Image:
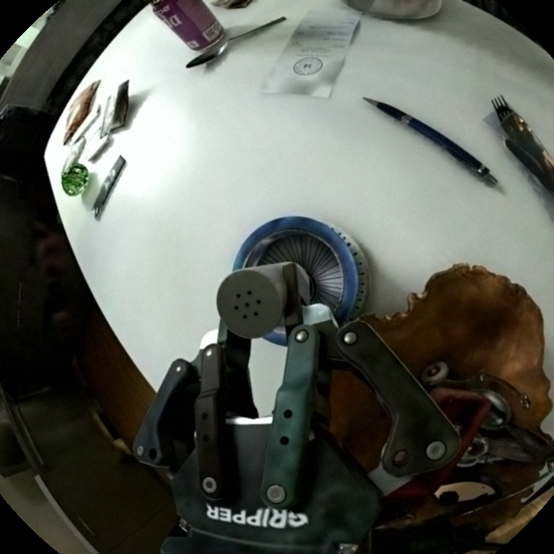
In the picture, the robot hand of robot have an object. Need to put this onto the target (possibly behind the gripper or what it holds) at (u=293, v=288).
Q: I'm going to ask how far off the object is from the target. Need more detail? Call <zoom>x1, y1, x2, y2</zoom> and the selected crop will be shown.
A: <zoom>190, 190, 350, 350</zoom>
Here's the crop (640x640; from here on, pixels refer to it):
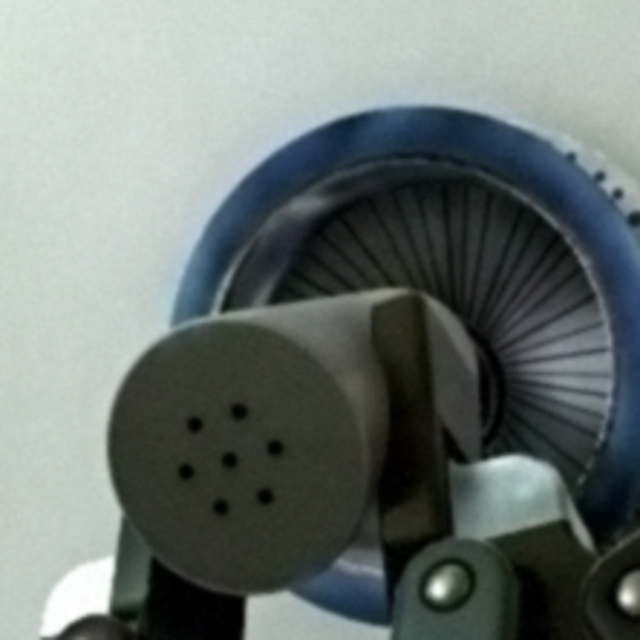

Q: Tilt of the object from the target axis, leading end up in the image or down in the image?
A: up

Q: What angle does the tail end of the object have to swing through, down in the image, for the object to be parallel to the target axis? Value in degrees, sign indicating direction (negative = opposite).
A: -6

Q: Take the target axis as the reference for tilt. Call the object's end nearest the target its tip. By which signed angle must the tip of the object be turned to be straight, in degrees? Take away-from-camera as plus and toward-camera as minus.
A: -3°

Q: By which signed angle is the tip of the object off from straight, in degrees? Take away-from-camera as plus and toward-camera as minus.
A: +3°

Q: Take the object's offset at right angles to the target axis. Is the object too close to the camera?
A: No.

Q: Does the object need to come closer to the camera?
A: Yes.

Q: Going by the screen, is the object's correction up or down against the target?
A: The correction is down on the screen.

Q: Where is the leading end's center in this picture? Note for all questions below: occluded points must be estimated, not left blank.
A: [394, 373]

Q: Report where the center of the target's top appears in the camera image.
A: [414, 396]

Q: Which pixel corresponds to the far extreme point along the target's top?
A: [341, 403]

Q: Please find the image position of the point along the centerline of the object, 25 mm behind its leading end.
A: [358, 392]

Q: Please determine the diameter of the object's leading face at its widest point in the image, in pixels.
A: 170

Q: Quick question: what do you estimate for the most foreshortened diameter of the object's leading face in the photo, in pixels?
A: 163

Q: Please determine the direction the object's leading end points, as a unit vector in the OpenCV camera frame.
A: [0.27, -0.10, 0.96]

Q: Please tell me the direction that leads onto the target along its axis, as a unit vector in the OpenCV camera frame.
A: [0.34, 0.01, 0.94]

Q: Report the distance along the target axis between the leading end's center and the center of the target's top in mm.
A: 7.1 mm

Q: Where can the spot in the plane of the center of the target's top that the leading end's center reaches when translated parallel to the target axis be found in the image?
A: [405, 372]

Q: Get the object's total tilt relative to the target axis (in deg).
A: 7
